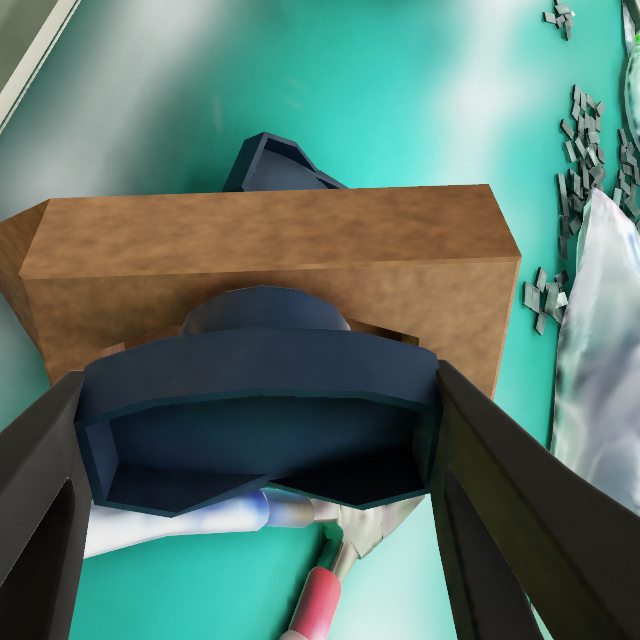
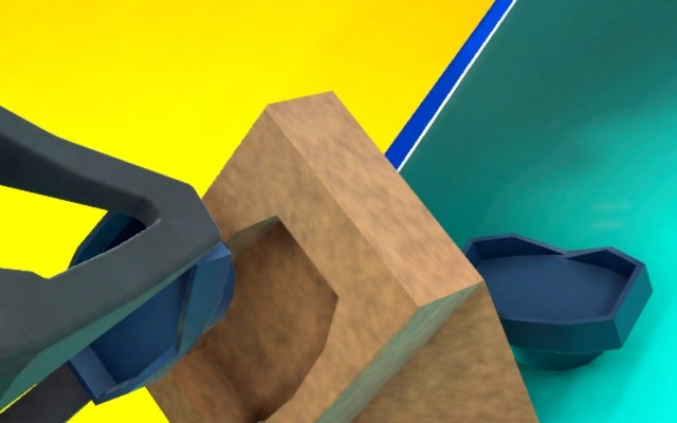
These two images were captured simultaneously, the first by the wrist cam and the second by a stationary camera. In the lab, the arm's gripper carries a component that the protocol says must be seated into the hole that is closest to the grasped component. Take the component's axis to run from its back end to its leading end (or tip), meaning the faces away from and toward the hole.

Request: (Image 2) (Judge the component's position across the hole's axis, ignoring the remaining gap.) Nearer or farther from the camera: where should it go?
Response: nearer

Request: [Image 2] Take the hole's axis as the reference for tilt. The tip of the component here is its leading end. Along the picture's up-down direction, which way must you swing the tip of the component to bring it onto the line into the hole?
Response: Downward

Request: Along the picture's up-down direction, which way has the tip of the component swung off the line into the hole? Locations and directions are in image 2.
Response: Upward

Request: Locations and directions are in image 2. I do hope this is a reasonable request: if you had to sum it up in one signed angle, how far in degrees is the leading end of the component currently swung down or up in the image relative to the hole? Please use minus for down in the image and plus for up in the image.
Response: +2°

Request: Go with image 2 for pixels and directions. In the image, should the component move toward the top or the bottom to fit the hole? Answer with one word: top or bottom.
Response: bottom

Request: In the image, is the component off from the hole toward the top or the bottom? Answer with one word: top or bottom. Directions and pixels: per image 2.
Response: top
